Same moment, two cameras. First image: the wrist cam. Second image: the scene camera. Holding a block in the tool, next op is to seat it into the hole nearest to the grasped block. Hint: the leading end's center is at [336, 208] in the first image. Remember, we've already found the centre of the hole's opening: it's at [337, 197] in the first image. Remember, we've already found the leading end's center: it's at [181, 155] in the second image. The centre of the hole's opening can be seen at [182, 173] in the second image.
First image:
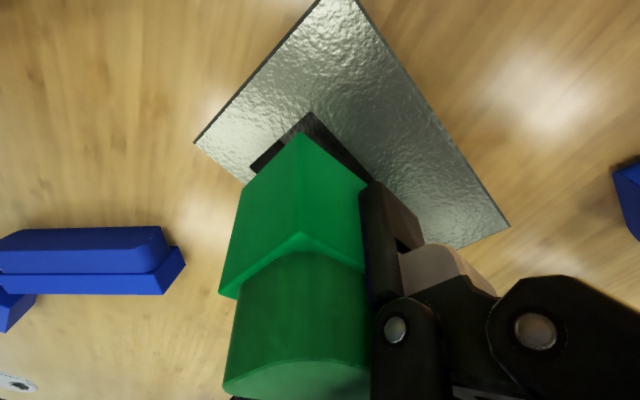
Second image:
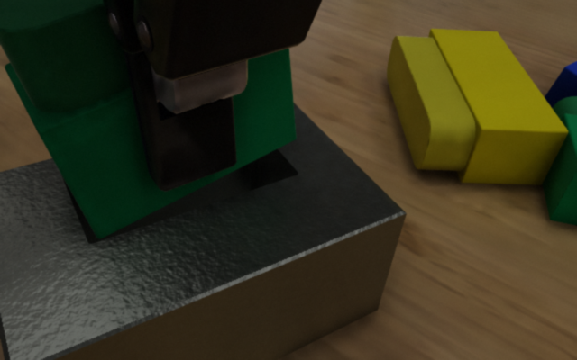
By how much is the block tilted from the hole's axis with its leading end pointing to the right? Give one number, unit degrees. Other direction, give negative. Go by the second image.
+9
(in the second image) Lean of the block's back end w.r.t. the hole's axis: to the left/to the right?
left
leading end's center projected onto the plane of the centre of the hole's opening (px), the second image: [182, 172]
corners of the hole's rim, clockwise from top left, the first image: [248, 166], [310, 110], [417, 225], [355, 257]
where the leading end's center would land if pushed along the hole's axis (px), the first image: [336, 197]
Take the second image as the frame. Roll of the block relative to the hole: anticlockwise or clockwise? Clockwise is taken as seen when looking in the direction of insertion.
anticlockwise
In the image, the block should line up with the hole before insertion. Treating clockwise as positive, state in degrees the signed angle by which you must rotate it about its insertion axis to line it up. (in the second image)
+4°
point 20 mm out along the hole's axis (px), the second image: [177, 119]
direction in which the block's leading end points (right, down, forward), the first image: [-0.05, -0.69, 0.72]
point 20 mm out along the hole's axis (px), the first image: [335, 233]
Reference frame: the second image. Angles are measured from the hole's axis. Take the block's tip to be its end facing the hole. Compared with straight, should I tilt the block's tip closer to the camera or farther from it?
Closer to the camera.
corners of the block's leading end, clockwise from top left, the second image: [62, 172], [245, 89], [297, 139], [98, 240]
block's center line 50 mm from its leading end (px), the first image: [355, 354]
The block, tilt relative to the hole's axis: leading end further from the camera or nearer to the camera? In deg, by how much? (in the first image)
nearer, 6°
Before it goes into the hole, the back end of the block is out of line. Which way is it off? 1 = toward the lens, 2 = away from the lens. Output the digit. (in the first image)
2
